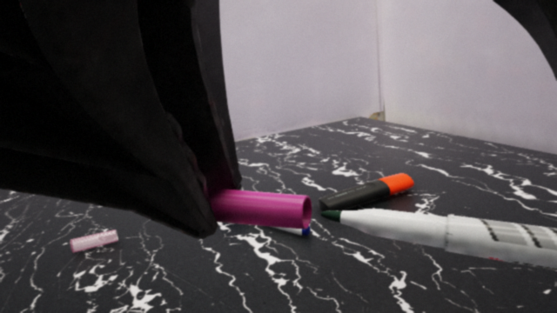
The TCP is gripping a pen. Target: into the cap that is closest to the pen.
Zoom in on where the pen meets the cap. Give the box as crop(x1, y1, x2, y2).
crop(300, 150, 440, 290)
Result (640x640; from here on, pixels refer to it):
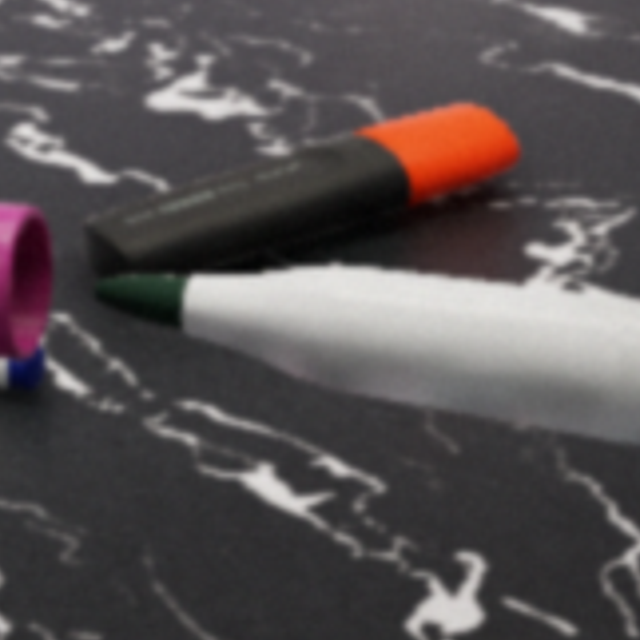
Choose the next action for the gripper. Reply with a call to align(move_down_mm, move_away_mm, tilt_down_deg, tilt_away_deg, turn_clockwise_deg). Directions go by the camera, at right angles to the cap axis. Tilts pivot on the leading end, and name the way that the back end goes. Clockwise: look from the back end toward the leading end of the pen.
align(-0.1, -0.1, -4, 3, 0)
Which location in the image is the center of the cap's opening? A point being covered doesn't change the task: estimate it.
(30, 283)
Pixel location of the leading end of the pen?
(94, 290)
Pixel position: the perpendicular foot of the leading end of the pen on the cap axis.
(94, 288)
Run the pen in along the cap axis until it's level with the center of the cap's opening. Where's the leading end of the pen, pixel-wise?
(31, 284)
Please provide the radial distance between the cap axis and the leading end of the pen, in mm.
0.2 mm
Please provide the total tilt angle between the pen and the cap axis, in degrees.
4.9°
